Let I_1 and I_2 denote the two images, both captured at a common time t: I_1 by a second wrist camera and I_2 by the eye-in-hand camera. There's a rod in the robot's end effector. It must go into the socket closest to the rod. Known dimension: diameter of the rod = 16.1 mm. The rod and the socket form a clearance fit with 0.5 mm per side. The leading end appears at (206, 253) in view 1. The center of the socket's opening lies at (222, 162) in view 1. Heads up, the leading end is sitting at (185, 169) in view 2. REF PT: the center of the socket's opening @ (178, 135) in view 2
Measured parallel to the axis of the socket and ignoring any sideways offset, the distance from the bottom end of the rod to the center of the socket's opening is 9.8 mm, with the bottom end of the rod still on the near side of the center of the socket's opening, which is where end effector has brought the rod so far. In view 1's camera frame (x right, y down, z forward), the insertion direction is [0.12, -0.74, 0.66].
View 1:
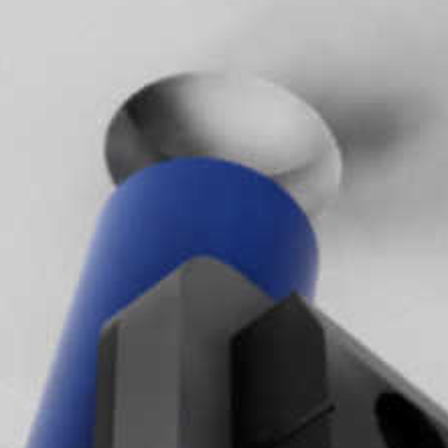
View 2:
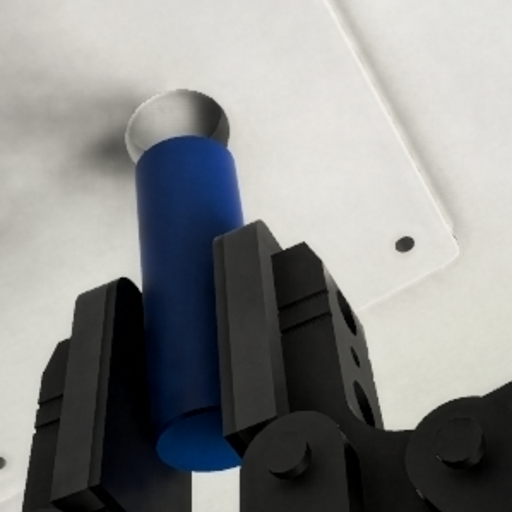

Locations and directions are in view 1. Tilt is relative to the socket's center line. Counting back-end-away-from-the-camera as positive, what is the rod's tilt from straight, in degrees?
-13 degrees
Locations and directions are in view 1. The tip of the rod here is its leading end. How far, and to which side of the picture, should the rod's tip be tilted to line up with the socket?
2° to the left
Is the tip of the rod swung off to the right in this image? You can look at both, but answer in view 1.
Yes.
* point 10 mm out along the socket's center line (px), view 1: (205, 258)
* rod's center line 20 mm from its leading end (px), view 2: (195, 266)
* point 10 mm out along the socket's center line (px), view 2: (186, 167)
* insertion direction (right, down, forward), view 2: [-0.22, -0.53, 0.82]
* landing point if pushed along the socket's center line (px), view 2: (177, 137)
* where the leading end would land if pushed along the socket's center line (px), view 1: (222, 158)
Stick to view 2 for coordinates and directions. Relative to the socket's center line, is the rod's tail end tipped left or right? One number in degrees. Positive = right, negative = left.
-6
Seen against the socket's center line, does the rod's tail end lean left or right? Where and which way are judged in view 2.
left
